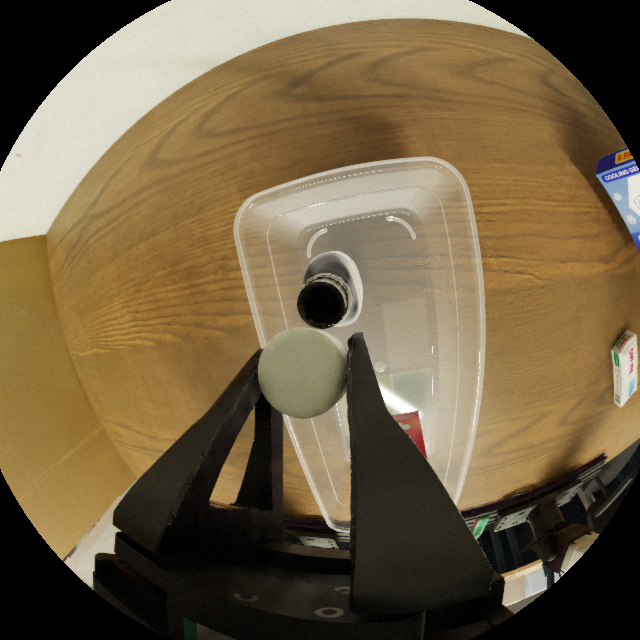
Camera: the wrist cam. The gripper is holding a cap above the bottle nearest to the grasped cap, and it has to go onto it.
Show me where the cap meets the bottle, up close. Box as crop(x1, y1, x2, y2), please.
crop(210, 250, 390, 430)
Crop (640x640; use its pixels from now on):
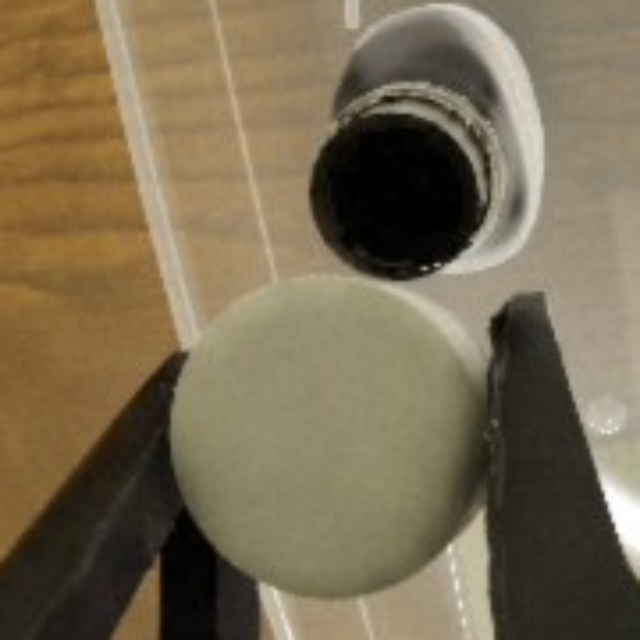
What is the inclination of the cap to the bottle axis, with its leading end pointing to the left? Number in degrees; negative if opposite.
-3
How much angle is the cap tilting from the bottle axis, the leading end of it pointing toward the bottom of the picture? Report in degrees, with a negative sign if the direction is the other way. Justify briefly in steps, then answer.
Leading end at (362, 427)
10 mm back along its center line: (333, 435)
If it were straight, that would be at (338, 476)
The difference has a component of 36.1 px toward the top of the picture
At about 9.36 px/mm, that's 36.1 / 9.36 = 3.9 mm
Its rear end leans asin(3.9 / 10) = 23° that way, so its leading end points toward the bottom of the picture
So: 23
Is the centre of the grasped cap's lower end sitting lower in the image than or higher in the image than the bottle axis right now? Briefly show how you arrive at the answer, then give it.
Leading end at (362, 427), bottle at (392, 199)
Gap along the axis ≈ 38.6 mm
Pushed straight on, it lands at (422, 302)
Its miss has a component of 101.2 px toward the bottom of the picture
Scale that way ≈ 6.81 px/mm
Offset = 101.2 / 6.81 = 14.9 mm
So: lower
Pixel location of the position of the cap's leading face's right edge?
(506, 440)
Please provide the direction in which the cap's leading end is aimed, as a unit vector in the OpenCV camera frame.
[0.23, 0.12, 0.97]
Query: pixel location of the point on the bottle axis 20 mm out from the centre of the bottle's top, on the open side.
(359, 236)
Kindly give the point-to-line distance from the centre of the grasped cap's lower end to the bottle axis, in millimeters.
15.5 mm
